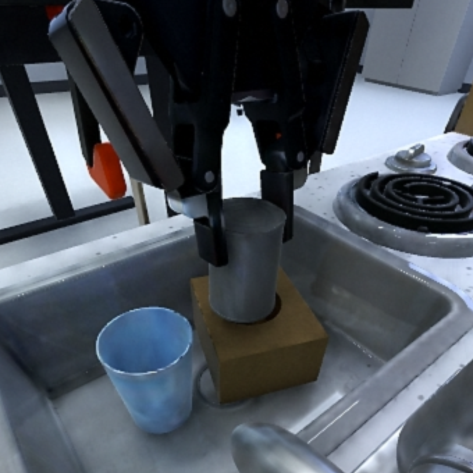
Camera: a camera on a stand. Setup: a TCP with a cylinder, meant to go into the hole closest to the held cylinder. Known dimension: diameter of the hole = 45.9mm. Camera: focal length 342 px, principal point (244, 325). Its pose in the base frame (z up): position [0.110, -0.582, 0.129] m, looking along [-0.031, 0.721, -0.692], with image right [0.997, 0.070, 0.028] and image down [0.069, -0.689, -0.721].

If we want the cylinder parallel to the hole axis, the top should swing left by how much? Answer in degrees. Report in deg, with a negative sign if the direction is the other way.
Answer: 1
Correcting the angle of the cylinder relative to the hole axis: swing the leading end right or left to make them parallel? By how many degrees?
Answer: Right, 1°
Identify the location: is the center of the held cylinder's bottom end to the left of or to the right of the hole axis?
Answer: Left
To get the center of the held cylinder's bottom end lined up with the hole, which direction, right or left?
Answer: Right
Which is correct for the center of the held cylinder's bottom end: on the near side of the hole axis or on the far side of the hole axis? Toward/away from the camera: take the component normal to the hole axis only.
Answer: Near side
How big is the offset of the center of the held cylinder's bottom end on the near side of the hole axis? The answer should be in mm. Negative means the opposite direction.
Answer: 5.8
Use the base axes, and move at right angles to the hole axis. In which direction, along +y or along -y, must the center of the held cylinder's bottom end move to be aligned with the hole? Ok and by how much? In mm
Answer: +y, 5.9 mm
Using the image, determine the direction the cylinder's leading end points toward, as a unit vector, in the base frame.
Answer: [-0.02, 0.00, -1.00]
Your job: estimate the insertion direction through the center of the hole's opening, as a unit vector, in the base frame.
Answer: [0.00, 0.00, -1.00]
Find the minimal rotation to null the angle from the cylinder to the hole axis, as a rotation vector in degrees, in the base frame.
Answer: [0, -1, 0]
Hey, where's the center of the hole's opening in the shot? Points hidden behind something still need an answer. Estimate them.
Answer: (248, 301)
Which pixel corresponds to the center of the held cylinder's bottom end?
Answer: (242, 300)
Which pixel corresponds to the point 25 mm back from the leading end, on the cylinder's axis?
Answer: (243, 268)
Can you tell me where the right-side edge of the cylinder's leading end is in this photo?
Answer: (274, 302)
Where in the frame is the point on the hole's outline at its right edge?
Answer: (281, 303)
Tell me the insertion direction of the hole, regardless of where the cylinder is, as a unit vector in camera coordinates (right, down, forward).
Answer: [-0.03, 0.72, 0.69]
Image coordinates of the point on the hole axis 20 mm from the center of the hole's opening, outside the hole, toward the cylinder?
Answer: (249, 277)
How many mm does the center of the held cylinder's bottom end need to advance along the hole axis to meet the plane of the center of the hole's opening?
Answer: 5.8 mm
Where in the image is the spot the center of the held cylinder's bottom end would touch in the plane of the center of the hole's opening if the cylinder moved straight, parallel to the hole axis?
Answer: (241, 307)
